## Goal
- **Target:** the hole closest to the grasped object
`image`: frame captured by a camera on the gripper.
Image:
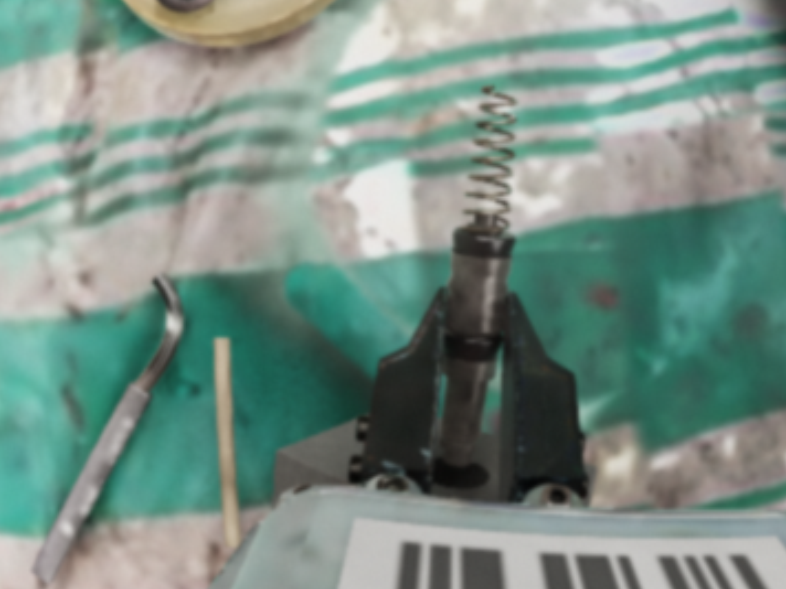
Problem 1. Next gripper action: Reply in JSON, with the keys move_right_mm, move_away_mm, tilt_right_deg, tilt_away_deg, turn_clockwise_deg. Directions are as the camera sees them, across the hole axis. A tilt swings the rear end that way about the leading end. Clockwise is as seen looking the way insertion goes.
{"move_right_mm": -0.4, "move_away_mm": -0.2, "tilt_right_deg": 1, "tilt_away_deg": 1, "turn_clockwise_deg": 0}
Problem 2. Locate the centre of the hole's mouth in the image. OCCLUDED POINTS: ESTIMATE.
[454, 472]
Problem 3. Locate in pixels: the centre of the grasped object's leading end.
[457, 460]
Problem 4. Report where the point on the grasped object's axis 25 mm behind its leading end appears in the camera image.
[469, 363]
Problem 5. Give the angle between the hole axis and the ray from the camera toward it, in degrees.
64 deg
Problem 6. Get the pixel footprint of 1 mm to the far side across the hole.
1.8
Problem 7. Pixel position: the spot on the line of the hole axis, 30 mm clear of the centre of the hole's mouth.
[470, 356]
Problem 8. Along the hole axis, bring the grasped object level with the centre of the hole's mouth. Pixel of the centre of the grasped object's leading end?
[455, 472]
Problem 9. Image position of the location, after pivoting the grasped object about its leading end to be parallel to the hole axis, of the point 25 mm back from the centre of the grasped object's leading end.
[471, 363]
